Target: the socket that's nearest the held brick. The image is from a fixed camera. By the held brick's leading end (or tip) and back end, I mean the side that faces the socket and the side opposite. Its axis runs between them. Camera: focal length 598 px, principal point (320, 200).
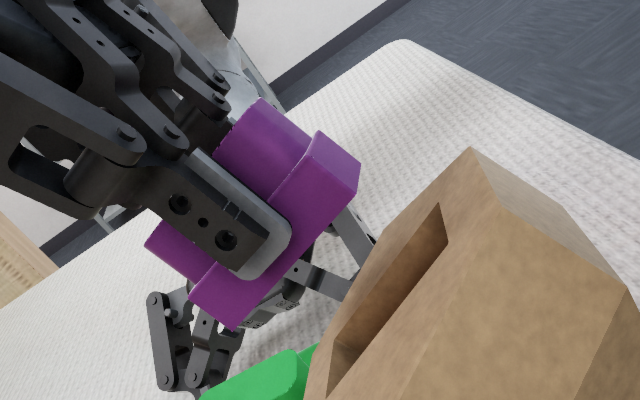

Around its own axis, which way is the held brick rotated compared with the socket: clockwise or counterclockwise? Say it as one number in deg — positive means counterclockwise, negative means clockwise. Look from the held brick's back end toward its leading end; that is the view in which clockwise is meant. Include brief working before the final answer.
Across its leading end, its midline runs from (242, 307) to (359, 177)
Matched to the socket, that would run from (242, 308) to (359, 176)
So it's rolled about 1° clockwise
Final answer: -1
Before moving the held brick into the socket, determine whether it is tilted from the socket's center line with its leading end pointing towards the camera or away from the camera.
Away
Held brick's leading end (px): (297, 246)
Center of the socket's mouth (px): (383, 298)
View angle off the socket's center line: 75°
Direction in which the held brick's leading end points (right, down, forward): [0.78, 0.61, 0.14]
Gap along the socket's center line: 33.5 mm
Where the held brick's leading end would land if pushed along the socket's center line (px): (383, 298)
